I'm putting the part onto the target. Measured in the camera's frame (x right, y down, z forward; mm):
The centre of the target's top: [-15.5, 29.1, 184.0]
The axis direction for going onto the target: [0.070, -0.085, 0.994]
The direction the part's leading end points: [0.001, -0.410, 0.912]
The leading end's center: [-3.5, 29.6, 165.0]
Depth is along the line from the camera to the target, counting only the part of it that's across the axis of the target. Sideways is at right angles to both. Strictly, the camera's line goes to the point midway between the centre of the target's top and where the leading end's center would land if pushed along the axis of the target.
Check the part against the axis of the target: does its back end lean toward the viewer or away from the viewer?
away
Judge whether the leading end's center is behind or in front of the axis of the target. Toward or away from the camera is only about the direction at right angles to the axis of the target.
in front
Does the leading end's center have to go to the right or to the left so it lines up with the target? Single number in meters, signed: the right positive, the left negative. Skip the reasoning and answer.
-0.0114
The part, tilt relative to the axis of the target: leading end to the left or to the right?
left
